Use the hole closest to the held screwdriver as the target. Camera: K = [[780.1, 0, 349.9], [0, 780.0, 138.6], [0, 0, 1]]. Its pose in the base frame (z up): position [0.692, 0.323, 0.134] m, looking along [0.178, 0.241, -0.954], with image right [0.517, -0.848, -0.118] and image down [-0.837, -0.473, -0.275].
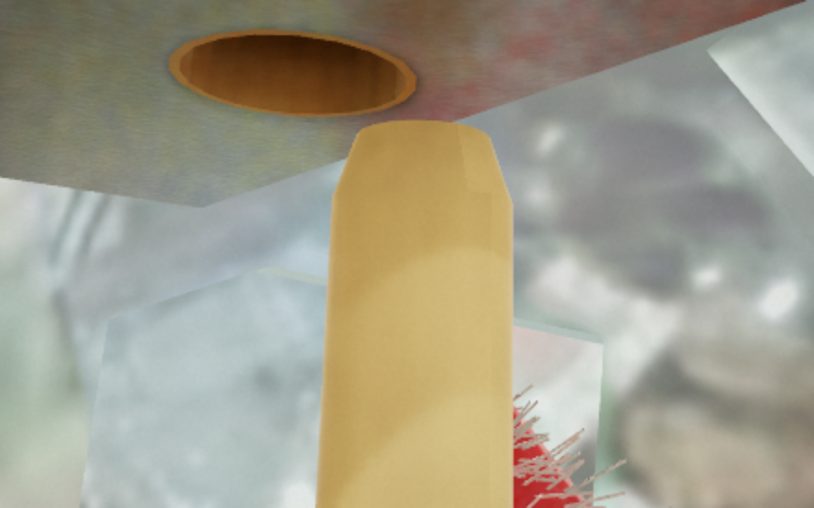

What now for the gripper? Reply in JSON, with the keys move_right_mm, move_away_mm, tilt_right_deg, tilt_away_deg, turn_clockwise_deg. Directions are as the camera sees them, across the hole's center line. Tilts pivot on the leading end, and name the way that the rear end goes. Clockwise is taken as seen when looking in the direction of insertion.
{"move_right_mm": -10.0, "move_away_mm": -0.3, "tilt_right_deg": 0, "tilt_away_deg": -1, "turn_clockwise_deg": 0}
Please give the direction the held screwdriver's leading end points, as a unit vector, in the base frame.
[0.88, 0.48, 0.01]
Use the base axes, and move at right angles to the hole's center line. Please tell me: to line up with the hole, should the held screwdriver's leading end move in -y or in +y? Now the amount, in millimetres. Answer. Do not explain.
+y, 8.7 mm
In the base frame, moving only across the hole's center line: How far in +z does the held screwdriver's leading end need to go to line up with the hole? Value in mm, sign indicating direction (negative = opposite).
1.6
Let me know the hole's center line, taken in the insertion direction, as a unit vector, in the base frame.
[0.88, 0.48, 0.00]
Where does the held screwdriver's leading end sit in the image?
(423, 139)
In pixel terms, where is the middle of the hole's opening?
(293, 79)
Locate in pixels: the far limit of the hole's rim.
(300, 114)
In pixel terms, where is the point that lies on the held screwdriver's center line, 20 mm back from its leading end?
(415, 420)
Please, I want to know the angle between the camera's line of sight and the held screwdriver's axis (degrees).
75°
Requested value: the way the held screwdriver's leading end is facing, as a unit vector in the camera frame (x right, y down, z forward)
[0.05, -0.96, 0.26]
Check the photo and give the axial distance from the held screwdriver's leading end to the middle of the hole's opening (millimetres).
4.1 mm
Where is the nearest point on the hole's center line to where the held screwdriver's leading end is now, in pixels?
(290, 131)
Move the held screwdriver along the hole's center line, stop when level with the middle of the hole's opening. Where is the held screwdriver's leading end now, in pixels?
(424, 87)
